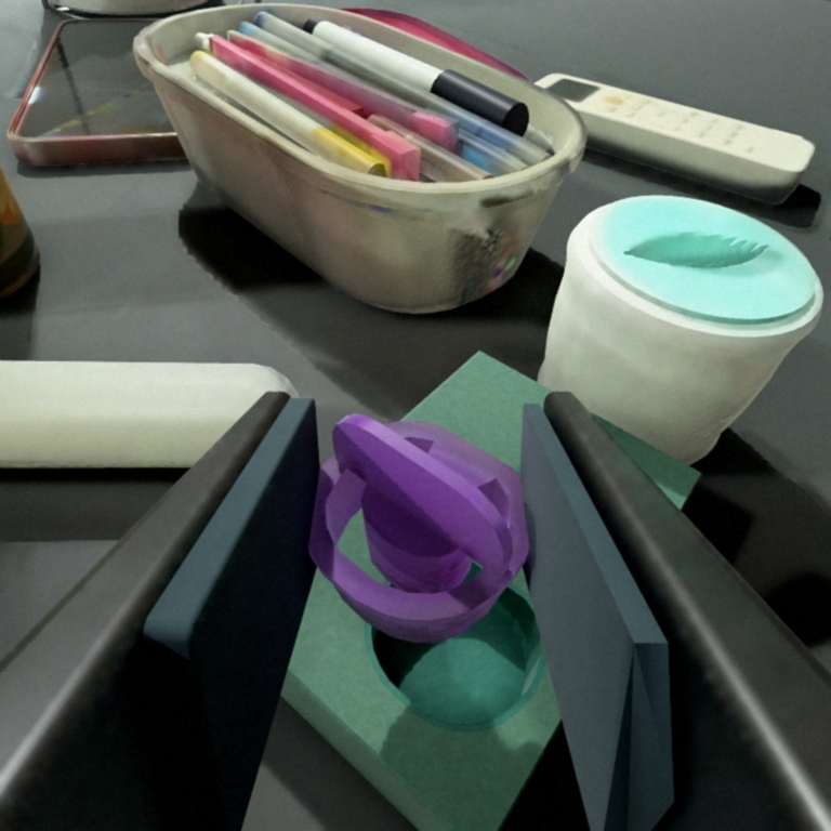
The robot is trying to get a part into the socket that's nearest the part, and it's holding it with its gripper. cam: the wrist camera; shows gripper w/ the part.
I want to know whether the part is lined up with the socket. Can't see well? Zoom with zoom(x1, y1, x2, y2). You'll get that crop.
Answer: zoom(130, 381, 580, 831)
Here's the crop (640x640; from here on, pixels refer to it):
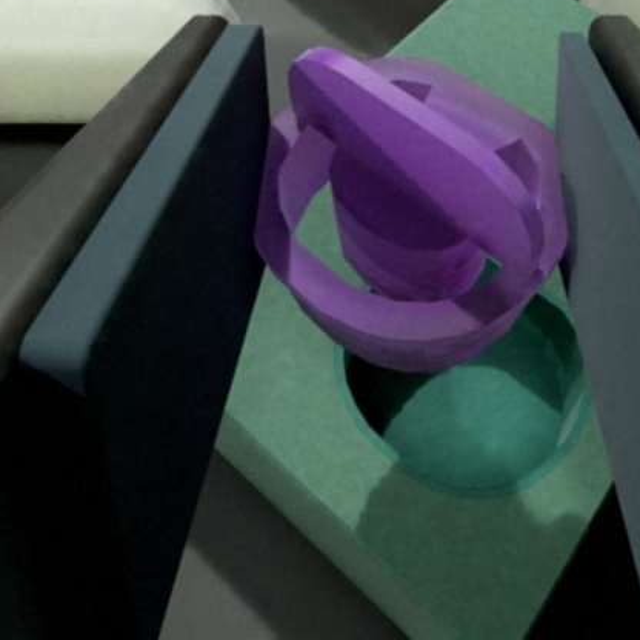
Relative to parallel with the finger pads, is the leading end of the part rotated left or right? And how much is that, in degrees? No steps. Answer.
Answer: 0°
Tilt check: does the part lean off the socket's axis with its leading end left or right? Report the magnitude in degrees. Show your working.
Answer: Leading end at (410, 242)
20 mm back along its center line: (408, 123)
If it were straight, that would be at (427, 122)
The difference has a component of 18.0 px left
At about 12.19 px/mm, that's 18.0 / 12.19 = 1.5 mm
Its top leans asin(1.5 / 20) = 4° that way, so its leading end points right
Answer: 4° right
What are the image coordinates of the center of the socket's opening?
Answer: (464, 355)
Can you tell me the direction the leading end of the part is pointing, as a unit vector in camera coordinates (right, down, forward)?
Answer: [0.01, 0.66, 0.75]
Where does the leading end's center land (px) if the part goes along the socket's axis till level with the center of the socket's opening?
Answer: (395, 351)
